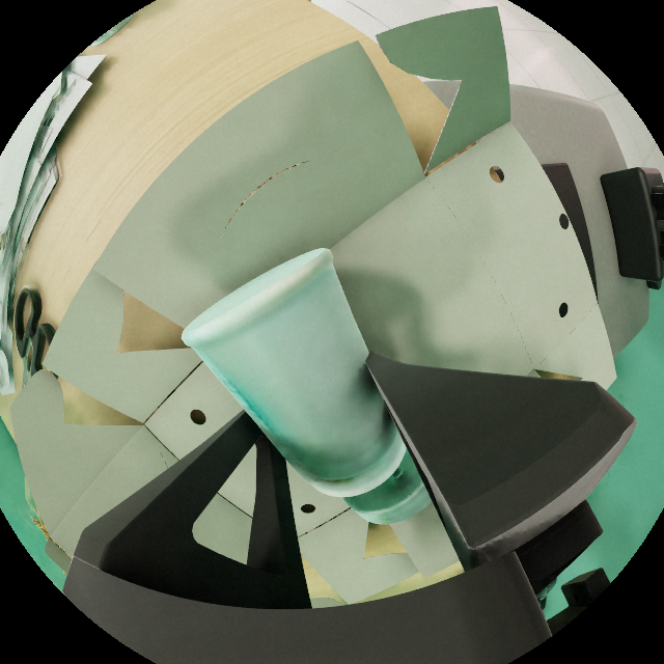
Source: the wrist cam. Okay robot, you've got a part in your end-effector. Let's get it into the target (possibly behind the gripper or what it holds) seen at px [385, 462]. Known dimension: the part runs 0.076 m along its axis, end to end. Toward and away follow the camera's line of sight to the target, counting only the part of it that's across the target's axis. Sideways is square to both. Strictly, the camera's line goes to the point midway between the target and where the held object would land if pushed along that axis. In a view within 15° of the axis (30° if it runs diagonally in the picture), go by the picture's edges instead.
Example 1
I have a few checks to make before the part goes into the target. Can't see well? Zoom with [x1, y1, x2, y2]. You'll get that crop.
[120, 250, 490, 620]
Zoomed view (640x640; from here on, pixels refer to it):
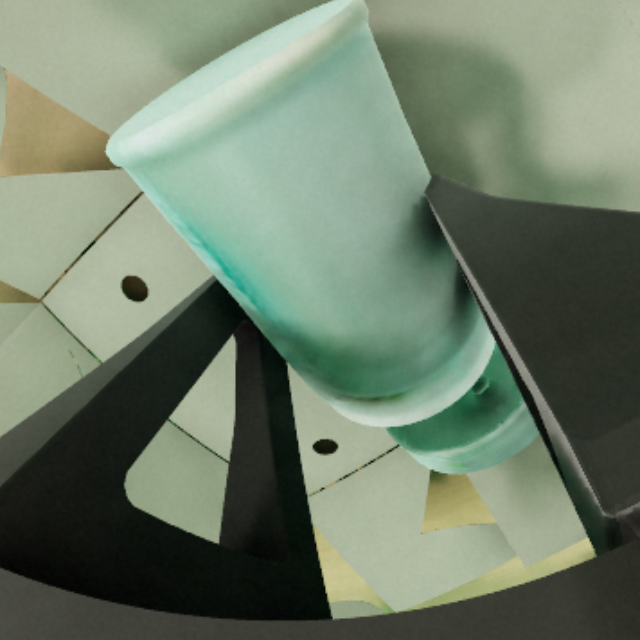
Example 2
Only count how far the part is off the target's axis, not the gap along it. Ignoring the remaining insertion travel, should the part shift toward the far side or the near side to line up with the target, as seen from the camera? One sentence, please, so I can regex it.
It should shift toward the near side.
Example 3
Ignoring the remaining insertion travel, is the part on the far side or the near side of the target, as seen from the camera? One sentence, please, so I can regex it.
It is on the far side.
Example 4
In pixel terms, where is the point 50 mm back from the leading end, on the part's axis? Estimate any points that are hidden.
[299, 185]
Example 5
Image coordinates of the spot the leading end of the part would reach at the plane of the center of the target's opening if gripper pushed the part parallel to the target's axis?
[438, 375]
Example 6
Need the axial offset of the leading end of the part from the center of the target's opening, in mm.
15.5 mm
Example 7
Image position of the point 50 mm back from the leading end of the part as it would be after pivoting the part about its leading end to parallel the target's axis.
[259, 196]
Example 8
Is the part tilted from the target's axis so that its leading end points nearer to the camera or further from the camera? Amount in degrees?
further, 14°
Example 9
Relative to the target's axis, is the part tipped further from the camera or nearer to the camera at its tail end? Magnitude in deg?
nearer, 14°
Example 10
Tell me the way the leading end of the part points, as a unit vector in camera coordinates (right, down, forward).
[0.43, 0.82, 0.38]
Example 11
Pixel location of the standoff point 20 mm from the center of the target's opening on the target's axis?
[414, 322]
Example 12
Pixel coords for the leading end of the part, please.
[403, 342]
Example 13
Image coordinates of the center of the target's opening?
[460, 366]
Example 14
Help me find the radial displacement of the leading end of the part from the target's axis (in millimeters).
6.5 mm
